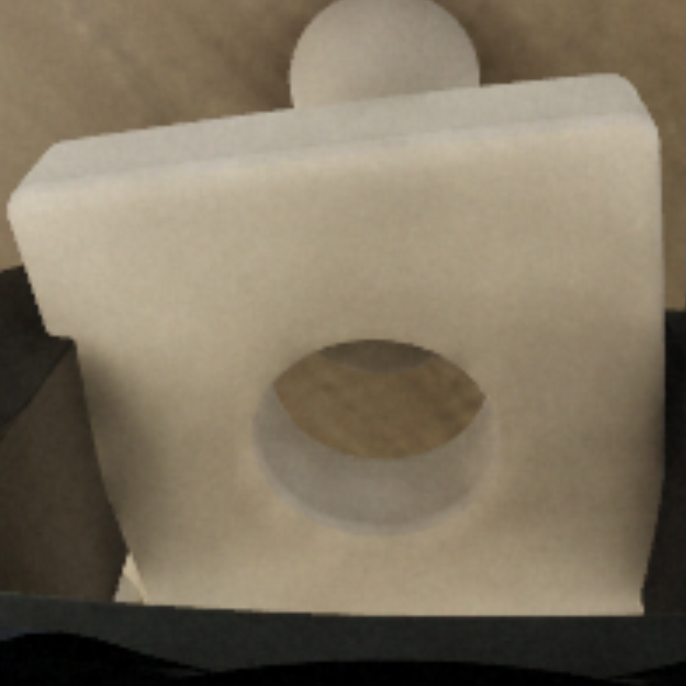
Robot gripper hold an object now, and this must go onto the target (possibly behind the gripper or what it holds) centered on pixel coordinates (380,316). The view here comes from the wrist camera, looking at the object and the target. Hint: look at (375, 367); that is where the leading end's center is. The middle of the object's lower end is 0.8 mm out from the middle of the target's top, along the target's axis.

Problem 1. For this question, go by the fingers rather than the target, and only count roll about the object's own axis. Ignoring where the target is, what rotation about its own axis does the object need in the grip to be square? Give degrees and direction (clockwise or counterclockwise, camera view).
9° clockwise
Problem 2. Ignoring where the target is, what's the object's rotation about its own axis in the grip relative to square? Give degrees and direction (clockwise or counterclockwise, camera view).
9° counterclockwise
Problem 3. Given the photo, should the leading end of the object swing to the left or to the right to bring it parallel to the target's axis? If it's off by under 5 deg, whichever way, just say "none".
none
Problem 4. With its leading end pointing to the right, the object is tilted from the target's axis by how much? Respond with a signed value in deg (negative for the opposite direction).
2
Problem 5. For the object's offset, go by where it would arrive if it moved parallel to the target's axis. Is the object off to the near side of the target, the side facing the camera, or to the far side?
far
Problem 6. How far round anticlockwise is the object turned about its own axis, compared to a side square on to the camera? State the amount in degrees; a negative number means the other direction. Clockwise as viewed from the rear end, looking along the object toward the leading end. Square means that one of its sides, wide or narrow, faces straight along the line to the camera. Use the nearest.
12
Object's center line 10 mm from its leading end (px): (370, 444)
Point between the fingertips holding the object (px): (387, 377)
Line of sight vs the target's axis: 31 deg
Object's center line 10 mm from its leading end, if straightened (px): (374, 443)
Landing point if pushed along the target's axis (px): (375, 361)
